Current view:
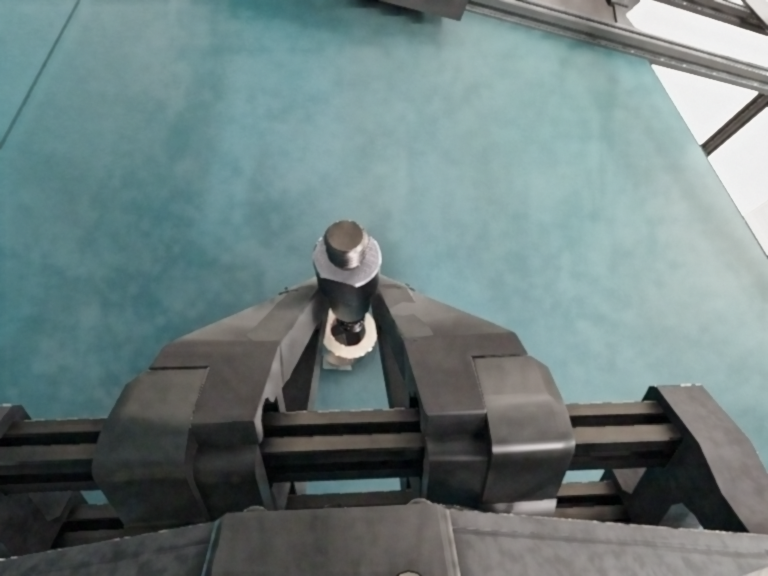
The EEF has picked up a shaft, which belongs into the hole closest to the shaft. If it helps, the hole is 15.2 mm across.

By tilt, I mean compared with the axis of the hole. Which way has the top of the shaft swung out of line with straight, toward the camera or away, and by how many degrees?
Toward the camera, 11°
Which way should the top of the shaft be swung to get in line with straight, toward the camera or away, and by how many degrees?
Away from the camera, 11°
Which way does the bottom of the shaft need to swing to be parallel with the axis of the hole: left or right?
Left
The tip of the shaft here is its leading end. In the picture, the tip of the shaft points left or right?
right
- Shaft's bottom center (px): [351, 320]
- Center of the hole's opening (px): [348, 329]
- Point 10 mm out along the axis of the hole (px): [353, 319]
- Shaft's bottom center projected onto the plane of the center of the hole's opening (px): [347, 329]
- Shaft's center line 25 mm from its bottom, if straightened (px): [365, 290]
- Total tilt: 14°
